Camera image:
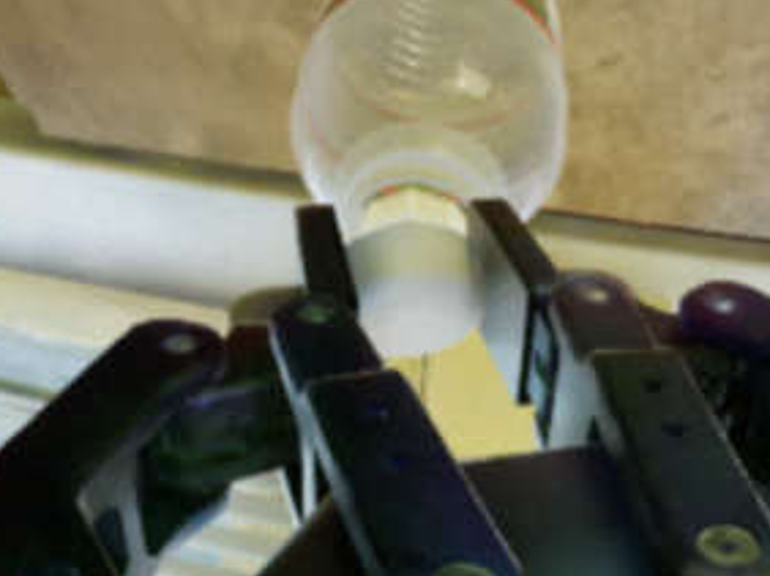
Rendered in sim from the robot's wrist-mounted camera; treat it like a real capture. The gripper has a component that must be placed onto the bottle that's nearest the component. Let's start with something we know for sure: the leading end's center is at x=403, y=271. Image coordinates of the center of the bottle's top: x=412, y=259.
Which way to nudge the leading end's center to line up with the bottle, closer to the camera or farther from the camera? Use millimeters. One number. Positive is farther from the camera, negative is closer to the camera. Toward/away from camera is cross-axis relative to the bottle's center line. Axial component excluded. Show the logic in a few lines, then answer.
Leading end at x=403, y=271, bottle at x=412, y=259
Gap along the axis ≈ 7.3 mm
Pushed straight on, it lands at x=406, y=245
Its miss has a component of 13.3 px closer to the camera
Scale that way ≈ 3.99 px/mm
Offset = 13.3 / 3.99 = 3.3 mm
=> 3.3
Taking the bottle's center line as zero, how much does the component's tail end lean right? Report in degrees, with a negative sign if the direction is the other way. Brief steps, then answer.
Leading end at x=403, y=271
10 mm back along its center line: x=410, y=316
If it were straight, that would be at x=397, y=309
The difference has a component of 14.1 px right
At about 5.73 px/mm, that's 14.1 / 5.73 = 2.5 mm
Its tail end leans asin(2.5 / 10) = 14° that way, so its leading end points left
=> 14
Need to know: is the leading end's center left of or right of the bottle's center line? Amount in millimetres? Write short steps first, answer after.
Leading end at x=403, y=271, bottle at x=412, y=259
Gap along the axis ≈ 7.3 mm
Pushed straight on, it lands at x=406, y=245
Its miss has a component of 7.2 px left
Scale that way ≈ 5.3 px/mm
Offset = 7.2 / 5.3 = 1.4 mm
=> left, 1.4 mm
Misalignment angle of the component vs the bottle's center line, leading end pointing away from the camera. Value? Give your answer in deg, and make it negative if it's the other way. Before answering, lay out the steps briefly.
Leading end at x=403, y=271
10 mm back along its center line: x=410, y=316
If it were straight, that would be at x=397, y=309
The difference has a component of 7.3 px farther from the camera
At about 4.05 px/mm, that's 7.3 / 4.05 = 1.8 mm
Its tail end leans asin(1.8 / 10) = 10° that way, so its leading end points closer to the camera
=> -10
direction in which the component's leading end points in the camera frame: [-0.09, -0.69, 0.72]
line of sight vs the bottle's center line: 42°
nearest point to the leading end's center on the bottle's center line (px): x=408, y=285
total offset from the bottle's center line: 3.6 mm
